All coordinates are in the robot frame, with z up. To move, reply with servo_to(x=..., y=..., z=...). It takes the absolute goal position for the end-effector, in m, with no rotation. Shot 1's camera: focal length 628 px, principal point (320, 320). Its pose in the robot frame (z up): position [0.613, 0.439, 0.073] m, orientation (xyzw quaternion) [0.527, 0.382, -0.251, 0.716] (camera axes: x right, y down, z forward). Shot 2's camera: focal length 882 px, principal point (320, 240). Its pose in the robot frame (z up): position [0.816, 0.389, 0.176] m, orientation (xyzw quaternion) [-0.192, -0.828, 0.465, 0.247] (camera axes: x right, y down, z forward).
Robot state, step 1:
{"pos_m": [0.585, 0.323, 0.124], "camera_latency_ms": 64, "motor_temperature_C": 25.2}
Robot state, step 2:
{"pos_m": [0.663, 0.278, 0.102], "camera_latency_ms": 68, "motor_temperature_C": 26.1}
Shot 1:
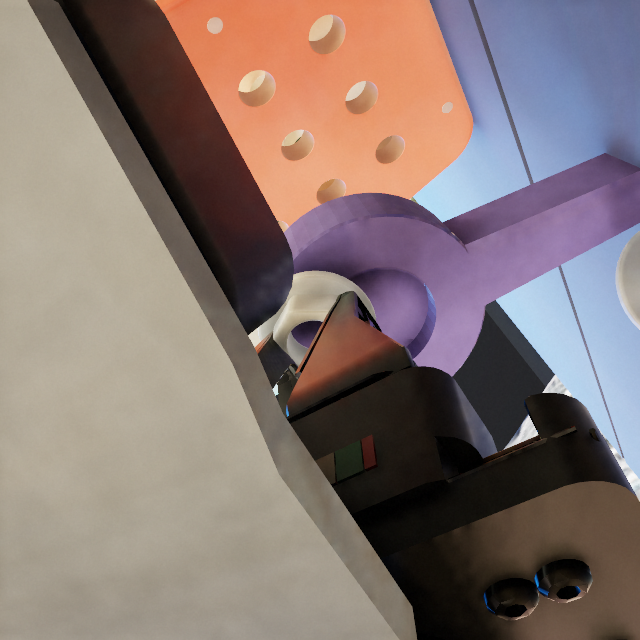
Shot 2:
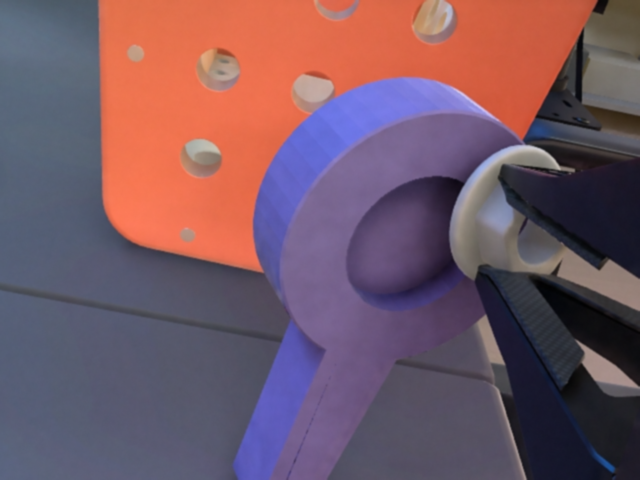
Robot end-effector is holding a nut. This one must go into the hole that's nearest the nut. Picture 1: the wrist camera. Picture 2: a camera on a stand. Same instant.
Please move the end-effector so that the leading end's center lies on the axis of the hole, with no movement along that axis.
servo_to(x=0.678, y=0.275, z=0.089)
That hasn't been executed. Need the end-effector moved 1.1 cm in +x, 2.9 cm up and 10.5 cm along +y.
servo_to(x=0.674, y=0.383, z=0.131)
